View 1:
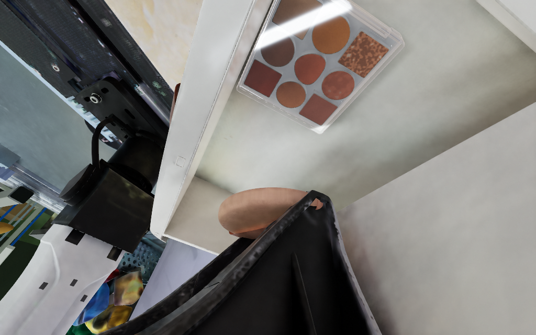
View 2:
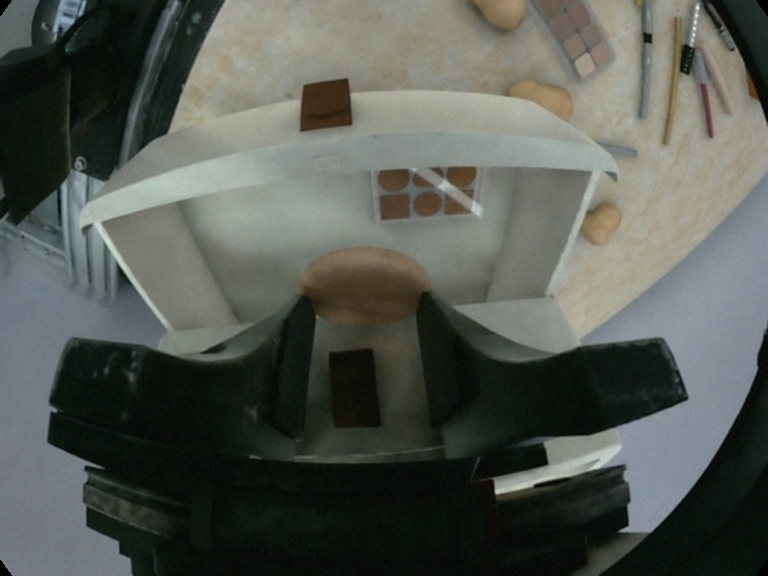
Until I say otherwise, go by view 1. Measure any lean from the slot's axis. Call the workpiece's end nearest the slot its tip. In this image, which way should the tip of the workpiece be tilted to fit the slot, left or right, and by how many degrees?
Right, 10 degrees
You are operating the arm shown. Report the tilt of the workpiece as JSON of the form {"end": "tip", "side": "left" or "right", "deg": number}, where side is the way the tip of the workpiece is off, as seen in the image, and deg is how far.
{"end": "tip", "side": "left", "deg": 10}
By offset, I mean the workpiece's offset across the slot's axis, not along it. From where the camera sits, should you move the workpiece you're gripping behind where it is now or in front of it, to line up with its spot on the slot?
Behind
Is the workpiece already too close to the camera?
Yes
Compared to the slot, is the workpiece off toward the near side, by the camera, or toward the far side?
Toward the near side, 6.4 mm.
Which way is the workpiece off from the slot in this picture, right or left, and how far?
Right, 10.0 mm
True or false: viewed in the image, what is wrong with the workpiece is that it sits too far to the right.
True
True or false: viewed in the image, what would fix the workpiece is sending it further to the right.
False
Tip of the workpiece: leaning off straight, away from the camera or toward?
Toward
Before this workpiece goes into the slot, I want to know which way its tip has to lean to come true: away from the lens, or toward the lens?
Away from the lens
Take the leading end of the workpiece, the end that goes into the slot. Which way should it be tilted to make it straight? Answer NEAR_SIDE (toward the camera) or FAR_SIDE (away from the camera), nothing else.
FAR_SIDE
